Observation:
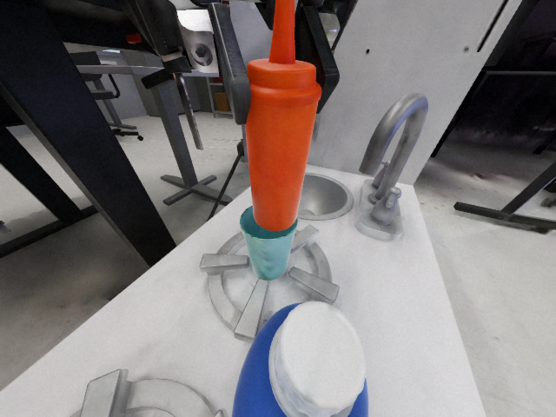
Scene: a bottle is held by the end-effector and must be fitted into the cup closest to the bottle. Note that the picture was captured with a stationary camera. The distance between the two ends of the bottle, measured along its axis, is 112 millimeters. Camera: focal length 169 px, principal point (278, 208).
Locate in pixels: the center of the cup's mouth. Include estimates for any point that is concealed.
(269, 218)
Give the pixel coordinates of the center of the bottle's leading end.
(275, 213)
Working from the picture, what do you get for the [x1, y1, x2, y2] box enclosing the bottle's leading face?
[253, 198, 296, 231]
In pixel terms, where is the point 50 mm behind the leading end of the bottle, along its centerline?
(277, 158)
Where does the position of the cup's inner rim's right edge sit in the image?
(296, 218)
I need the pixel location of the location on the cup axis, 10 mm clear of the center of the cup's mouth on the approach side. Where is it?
(268, 209)
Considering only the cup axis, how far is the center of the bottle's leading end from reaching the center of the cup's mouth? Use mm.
7.3 mm
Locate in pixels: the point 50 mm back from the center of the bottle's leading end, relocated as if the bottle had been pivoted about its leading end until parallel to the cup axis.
(276, 152)
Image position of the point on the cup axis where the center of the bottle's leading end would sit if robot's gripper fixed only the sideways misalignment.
(268, 211)
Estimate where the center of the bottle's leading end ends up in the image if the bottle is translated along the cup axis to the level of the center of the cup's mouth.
(275, 220)
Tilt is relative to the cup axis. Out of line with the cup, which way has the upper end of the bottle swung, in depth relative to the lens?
Toward the lens
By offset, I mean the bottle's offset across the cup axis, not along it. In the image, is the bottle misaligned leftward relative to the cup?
No
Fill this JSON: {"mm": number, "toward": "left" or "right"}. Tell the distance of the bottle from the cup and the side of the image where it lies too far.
{"mm": 5.1, "toward": "right"}
